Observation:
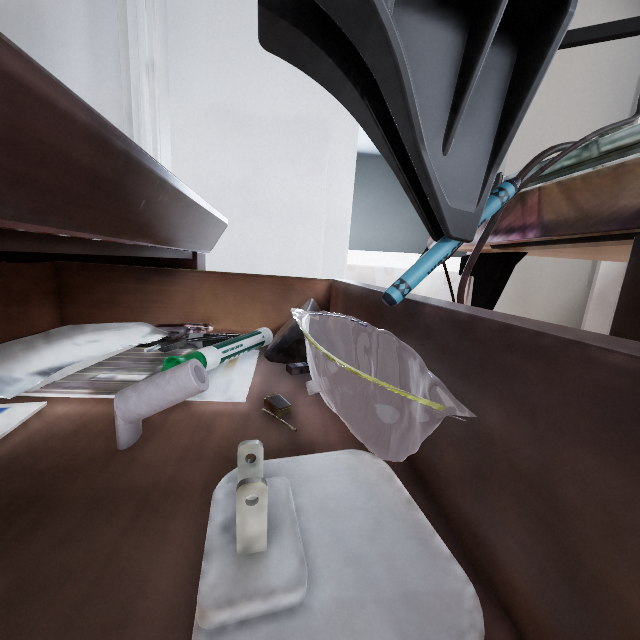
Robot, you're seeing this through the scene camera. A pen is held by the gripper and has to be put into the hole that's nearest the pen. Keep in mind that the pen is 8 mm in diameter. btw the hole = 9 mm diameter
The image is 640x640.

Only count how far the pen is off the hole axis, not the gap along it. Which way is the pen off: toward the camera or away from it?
Toward the camera, 8.0 mm.
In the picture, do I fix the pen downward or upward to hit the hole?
Fix it upward in the picture.
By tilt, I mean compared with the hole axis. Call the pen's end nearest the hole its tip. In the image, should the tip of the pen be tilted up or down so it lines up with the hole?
up
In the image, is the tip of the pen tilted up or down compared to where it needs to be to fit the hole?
down
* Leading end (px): (385, 302)
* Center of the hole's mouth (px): (200, 374)
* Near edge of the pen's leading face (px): (387, 302)
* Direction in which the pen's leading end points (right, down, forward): [-0.73, 0.68, -0.04]
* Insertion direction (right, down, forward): [-0.91, 0.41, -0.04]
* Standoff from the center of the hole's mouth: 88.6 mm
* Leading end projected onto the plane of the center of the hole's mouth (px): (196, 387)
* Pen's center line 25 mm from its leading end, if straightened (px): (436, 279)
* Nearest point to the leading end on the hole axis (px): (376, 295)
